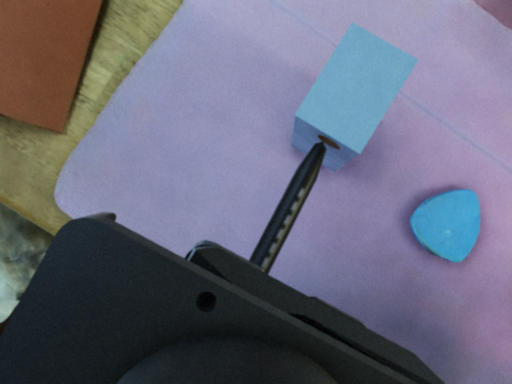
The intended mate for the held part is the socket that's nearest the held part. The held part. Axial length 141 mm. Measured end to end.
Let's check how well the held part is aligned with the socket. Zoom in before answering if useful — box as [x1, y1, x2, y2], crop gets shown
[270, 100, 390, 220]
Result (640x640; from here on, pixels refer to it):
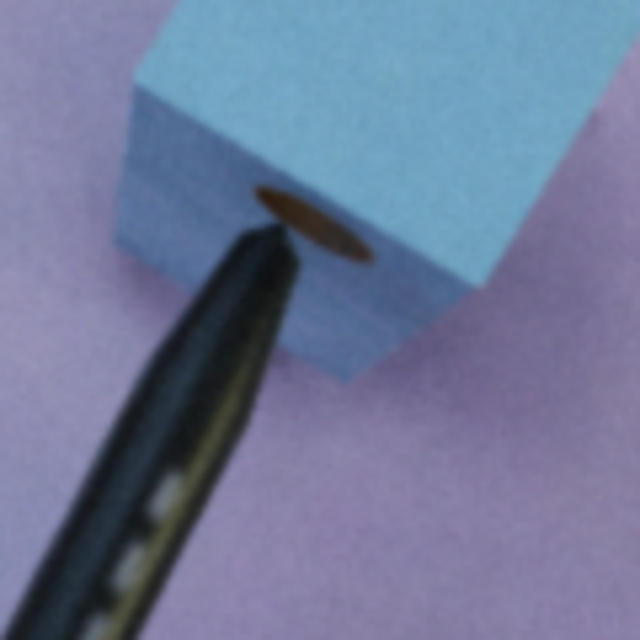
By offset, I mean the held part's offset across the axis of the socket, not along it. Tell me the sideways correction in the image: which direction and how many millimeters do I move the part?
Right, 2.3 mm
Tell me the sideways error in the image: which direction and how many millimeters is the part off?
Left, 2.3 mm
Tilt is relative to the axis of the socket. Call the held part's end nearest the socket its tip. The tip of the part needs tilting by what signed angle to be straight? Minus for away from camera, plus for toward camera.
+4°
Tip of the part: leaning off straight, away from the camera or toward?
Away
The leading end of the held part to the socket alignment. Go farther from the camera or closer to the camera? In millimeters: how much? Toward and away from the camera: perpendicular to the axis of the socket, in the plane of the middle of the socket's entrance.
Hard to tell from this view: somewhere between 5.0 mm closer and 4.0 mm farther. A closer look or another angle would help.
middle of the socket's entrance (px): (313, 225)
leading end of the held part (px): (284, 220)
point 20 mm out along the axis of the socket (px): (192, 420)
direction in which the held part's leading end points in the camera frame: [0.46, -0.88, 0.09]
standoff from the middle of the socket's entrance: 1.4 mm
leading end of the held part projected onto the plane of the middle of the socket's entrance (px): (293, 207)
